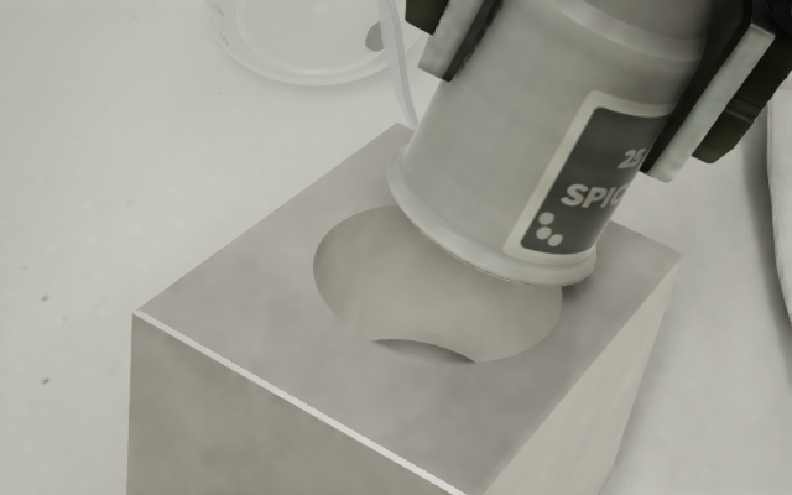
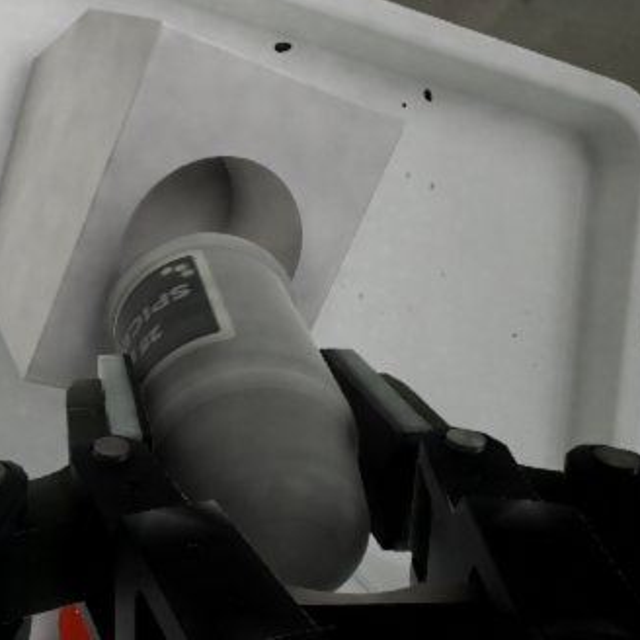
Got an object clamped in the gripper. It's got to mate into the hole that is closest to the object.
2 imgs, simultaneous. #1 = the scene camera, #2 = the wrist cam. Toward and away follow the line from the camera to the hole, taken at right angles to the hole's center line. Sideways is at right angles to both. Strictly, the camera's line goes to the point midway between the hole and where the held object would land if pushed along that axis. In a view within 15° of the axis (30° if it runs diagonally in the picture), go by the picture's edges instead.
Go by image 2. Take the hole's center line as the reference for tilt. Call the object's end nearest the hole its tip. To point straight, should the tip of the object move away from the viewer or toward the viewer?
toward
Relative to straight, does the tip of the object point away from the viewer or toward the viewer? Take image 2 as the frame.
away
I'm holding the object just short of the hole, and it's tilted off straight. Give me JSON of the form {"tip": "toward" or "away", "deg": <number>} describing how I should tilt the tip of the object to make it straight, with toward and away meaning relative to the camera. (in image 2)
{"tip": "toward", "deg": 6.3}
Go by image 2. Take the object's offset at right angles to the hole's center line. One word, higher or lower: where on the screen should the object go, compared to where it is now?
higher
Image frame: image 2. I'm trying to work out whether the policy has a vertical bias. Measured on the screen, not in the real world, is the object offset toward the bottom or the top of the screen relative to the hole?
Bottom
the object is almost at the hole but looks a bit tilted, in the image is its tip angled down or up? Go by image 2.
its tip is angled up.
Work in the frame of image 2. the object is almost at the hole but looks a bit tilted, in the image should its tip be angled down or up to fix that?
its tip should be angled down.
